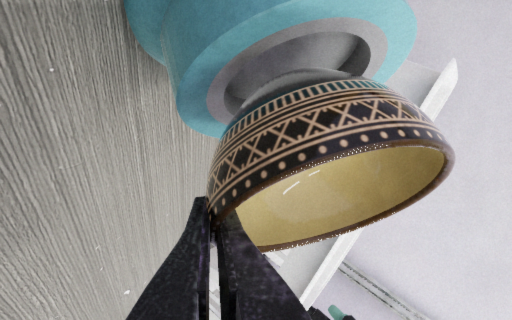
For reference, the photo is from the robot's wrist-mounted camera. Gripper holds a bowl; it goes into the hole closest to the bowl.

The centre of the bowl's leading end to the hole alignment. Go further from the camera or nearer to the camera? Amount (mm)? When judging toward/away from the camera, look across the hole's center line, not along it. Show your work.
Leading end at (292, 101), hole at (297, 83)
Gap along the axis ≈ 14.6 mm
Pushed straight in, it lands at (283, 78)
Its miss has a component of 9.6 px nearer to the camera
Scale that way ≈ 0.9 px/mm
Offset = 9.6 / 0.9 = 10.7 mm
So: 10.7 mm further
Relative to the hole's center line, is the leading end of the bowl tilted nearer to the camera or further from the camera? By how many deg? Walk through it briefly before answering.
If it were straight, the bowl would be seen about 64° from end-on
It's seen about 58° from end-on
Its back end leans 64 - 58 = 6° nearer to the camera, so its leading end points further from the camera
So: 6° further
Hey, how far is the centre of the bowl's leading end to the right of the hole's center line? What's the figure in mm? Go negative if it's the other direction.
-5.9
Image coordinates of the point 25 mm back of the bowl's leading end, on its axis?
(307, 142)
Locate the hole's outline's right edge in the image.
(370, 54)
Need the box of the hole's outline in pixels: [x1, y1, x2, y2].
[223, 31, 370, 121]
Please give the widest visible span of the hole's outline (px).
155
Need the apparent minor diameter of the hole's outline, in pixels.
74
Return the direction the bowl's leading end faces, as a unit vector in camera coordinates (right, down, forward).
[-0.26, -0.86, 0.44]
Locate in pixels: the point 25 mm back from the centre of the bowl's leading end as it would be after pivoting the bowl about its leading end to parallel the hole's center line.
(307, 144)
